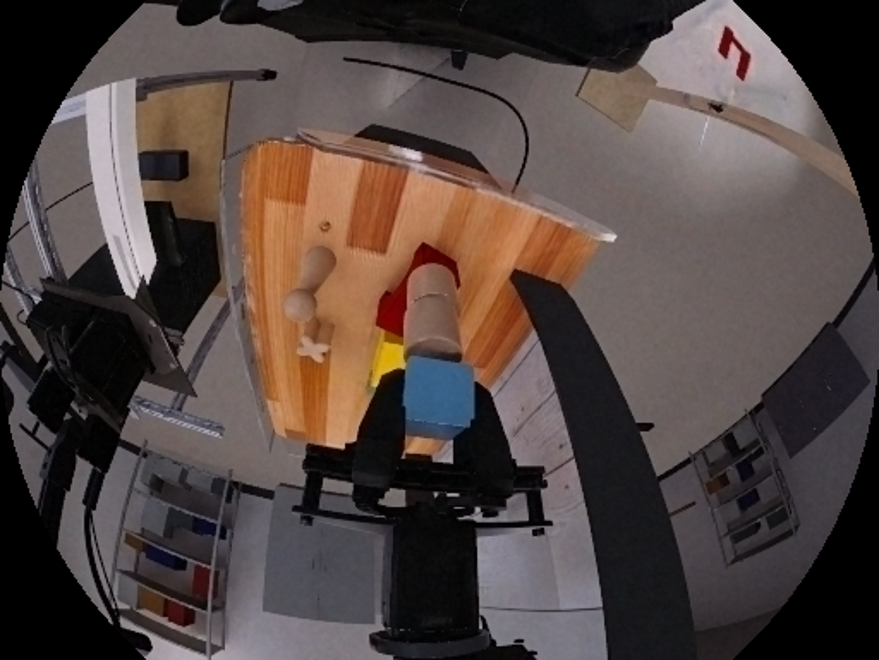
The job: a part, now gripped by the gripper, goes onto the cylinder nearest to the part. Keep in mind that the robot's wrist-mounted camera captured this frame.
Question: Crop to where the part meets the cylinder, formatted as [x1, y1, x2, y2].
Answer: [350, 290, 530, 470]
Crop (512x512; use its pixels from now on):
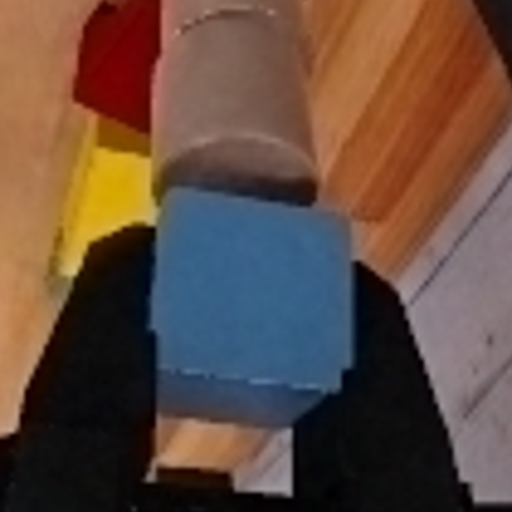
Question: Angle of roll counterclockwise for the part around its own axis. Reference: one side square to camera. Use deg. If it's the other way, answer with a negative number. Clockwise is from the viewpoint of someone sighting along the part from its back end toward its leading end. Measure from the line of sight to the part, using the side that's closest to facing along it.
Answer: -12
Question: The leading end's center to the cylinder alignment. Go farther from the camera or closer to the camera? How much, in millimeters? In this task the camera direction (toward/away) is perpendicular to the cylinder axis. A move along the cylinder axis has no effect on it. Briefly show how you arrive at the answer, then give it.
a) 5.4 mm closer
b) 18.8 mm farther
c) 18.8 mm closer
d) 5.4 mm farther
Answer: Leading end at [239, 237], cylinder at [236, 196]
Gap along the axis ≈ 4.5 mm
Pushed straight on, it lands at [237, 216]
Its miss has a component of 20.6 px farther from the camera
Scale that way ≈ 3.78 px/mm
Offset = 20.6 / 3.78 = 5.4 mm
=> a
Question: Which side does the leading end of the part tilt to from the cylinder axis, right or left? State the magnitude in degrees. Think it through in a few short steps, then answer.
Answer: Leading end at [239, 237]
20 mm back along its center line: [231, 351]
If it were straight, that would be at [245, 340]
The difference has a component of 14.7 px left
At about 6.38 px/mm, that's 14.7 / 6.38 = 2.3 mm
Its back end leans asin(2.3 / 20) = 7° that way, so its leading end points right
=> right, 7°
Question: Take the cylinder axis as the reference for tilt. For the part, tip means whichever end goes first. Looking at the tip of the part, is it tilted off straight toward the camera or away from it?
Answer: Toward
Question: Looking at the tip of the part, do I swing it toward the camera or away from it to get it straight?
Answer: Away
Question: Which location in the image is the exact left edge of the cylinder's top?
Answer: [151, 201]
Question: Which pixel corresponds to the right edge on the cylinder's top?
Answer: [321, 190]
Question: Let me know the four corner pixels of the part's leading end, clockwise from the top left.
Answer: [166, 183], [351, 214], [298, 281], [140, 257]
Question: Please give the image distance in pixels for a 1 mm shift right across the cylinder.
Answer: 6.0
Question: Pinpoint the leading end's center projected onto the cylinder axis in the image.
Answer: [237, 217]
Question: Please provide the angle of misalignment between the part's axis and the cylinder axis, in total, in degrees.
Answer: 14°
